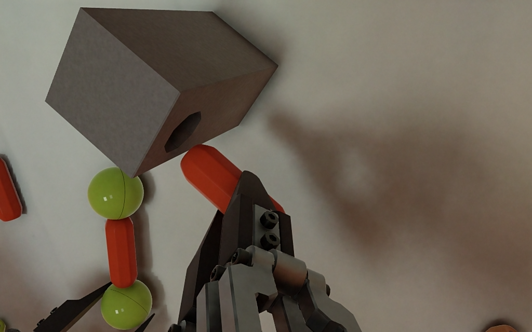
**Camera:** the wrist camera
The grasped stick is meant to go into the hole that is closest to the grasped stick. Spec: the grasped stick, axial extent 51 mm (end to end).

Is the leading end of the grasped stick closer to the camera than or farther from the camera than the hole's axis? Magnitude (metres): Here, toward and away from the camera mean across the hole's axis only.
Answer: 0.0074 m farther
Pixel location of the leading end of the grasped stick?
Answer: (190, 154)
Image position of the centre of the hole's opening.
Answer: (183, 132)
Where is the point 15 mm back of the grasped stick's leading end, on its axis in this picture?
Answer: (215, 177)
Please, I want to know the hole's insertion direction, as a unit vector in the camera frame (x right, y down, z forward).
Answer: [-0.76, -0.65, 0.11]
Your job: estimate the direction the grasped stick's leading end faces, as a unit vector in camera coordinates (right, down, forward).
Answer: [-0.75, -0.64, 0.17]
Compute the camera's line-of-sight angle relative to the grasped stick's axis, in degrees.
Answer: 71.6
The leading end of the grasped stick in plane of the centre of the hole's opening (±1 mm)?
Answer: no
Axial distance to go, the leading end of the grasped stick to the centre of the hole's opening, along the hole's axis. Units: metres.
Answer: 0.0066 m
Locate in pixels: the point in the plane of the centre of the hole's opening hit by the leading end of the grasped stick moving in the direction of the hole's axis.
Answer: (178, 144)
